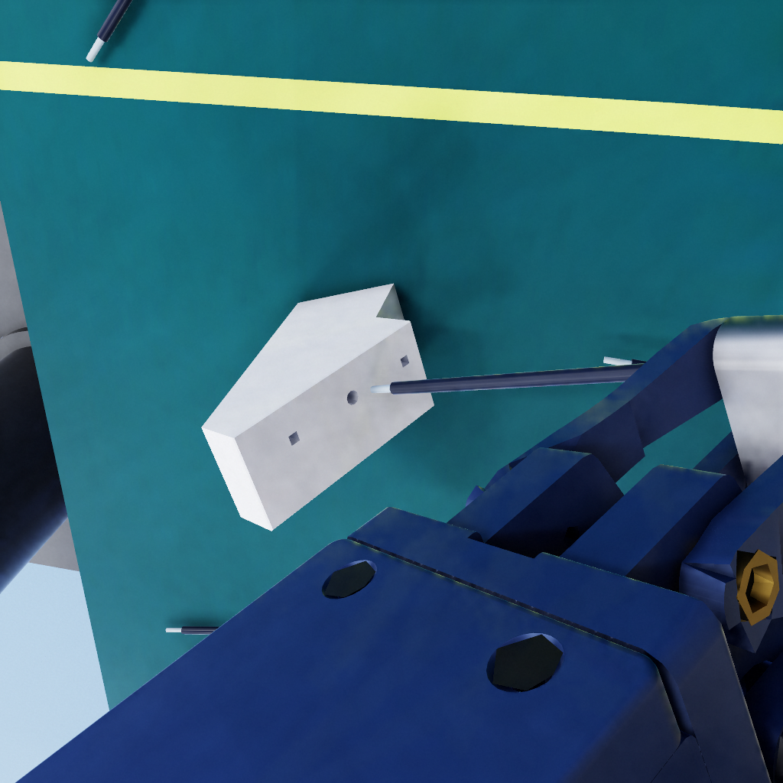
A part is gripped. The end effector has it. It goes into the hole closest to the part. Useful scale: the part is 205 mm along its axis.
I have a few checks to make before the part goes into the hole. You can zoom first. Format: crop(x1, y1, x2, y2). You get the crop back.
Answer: crop(330, 340, 430, 440)
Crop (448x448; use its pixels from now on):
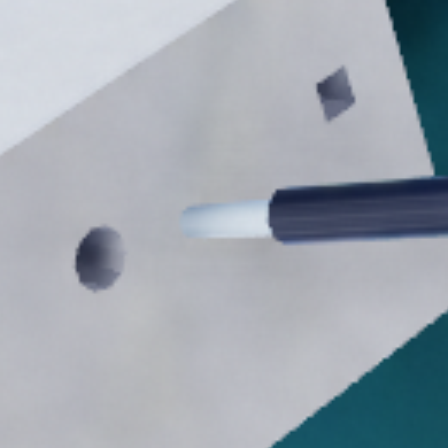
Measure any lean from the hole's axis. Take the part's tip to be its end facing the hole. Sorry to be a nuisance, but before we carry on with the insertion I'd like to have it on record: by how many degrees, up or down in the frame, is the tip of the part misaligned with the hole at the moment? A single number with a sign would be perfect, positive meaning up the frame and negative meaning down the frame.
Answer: -10°
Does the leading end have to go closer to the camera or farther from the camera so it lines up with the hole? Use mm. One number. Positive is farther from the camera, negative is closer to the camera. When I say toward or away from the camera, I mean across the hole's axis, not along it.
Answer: -6
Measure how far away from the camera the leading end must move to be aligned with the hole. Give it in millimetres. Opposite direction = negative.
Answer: -6
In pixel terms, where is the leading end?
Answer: [191, 222]
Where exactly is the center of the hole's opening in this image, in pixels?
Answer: [100, 258]
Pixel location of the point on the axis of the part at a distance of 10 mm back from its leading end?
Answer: [287, 216]
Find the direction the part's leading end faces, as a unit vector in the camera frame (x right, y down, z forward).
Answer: [-0.70, 0.04, 0.72]
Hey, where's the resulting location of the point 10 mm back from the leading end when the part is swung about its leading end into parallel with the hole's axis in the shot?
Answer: [286, 241]
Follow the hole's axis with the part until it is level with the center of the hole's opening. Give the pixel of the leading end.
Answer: [167, 217]
